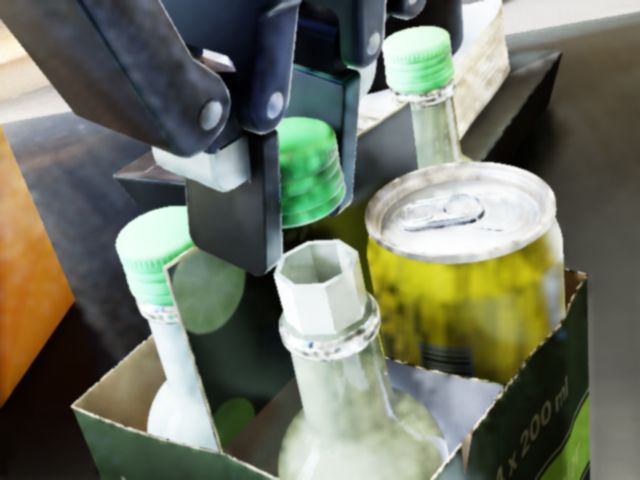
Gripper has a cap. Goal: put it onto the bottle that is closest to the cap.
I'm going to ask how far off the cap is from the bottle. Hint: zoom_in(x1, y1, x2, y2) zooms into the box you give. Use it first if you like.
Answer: zoom_in(200, 80, 470, 350)
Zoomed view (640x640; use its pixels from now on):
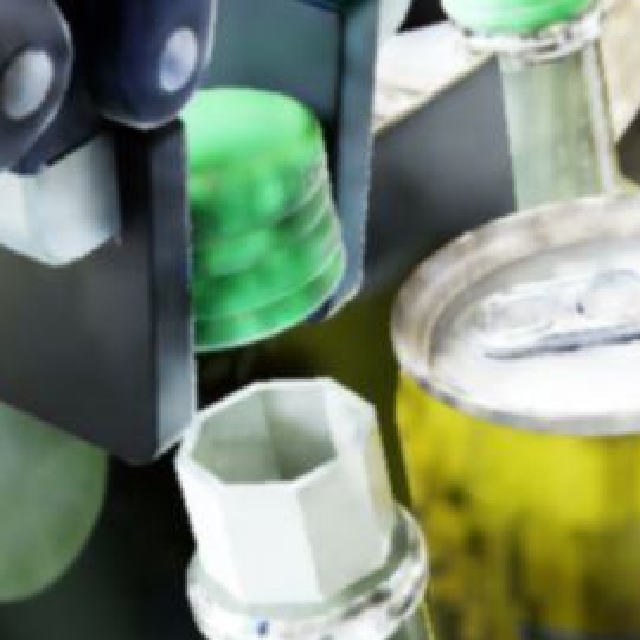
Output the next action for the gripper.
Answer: Swing the cap's top 3° toward the camera, pivoting on its bottom. Move the cap 2.0 mm right and 5.8 mm toward the camera. Then push it straight on.
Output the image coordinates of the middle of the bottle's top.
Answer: [273, 433]
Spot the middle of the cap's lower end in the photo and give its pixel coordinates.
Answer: [219, 295]
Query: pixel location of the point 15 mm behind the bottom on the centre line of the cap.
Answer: [191, 156]
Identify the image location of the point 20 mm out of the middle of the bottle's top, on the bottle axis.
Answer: [233, 262]
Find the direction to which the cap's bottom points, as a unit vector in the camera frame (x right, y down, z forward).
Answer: [0.16, 0.86, 0.49]
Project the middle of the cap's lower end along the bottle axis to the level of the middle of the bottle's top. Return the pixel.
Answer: [246, 407]
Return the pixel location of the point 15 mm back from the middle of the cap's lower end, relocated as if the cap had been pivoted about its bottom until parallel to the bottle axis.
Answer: [187, 160]
